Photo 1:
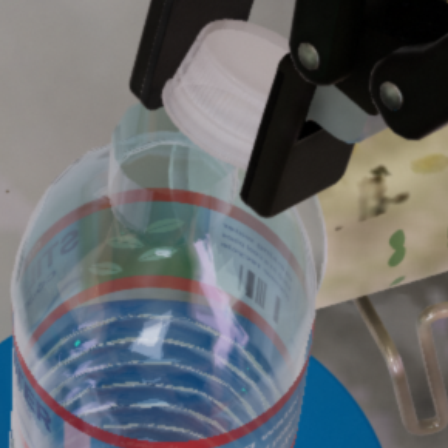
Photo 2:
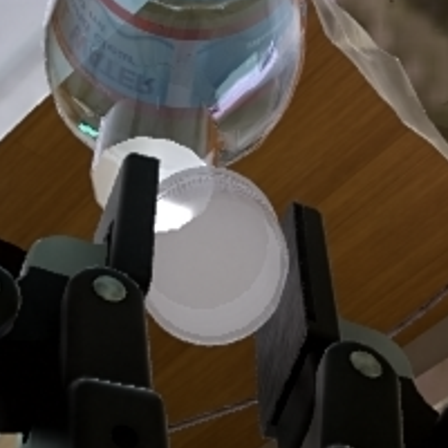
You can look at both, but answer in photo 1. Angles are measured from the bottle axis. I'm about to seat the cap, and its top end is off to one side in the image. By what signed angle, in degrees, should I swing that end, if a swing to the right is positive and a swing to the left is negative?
-23°

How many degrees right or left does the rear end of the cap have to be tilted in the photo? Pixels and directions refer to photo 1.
23° left.

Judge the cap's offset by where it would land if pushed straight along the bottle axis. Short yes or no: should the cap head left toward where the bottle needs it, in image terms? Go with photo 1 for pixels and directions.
Yes

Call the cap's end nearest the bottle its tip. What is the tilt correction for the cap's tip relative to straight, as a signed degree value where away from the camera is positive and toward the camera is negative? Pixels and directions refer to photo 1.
+23°

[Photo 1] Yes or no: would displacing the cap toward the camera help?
No
